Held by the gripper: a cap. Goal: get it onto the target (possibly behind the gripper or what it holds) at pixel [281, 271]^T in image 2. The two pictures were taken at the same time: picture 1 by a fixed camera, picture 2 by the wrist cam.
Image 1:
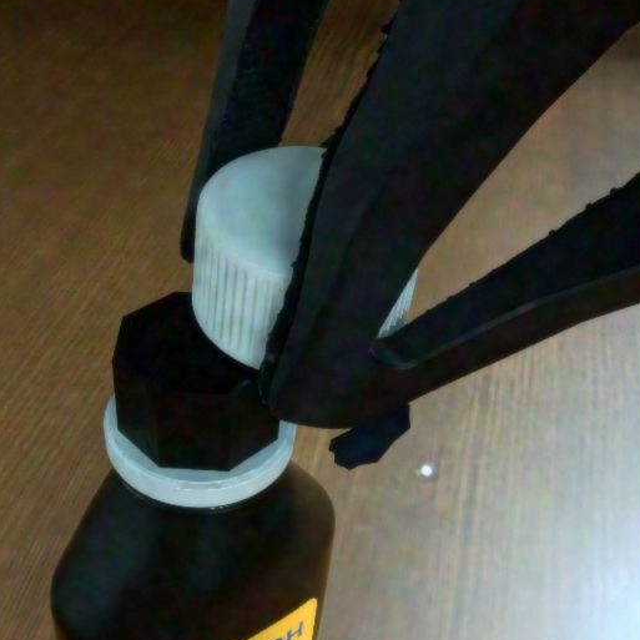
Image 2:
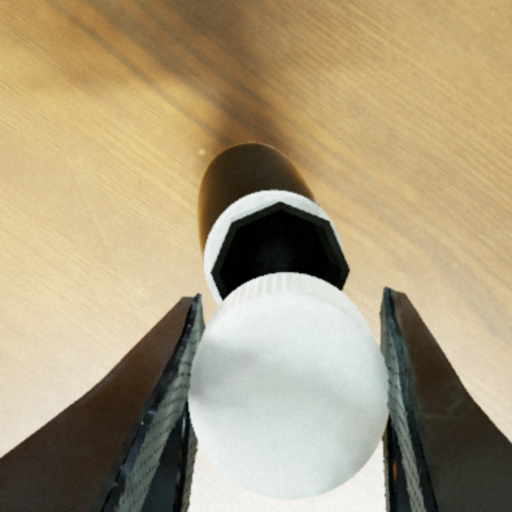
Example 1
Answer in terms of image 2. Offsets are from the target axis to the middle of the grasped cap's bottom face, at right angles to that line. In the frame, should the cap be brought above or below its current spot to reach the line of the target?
Above

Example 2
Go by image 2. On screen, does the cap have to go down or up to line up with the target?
Up

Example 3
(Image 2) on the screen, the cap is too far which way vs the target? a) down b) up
a

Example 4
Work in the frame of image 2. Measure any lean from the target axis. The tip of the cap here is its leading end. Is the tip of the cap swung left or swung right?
It's swung right.

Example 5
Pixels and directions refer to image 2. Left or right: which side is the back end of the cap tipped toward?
Left

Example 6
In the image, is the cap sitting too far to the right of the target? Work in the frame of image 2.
Yes

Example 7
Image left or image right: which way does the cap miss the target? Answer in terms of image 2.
Image right
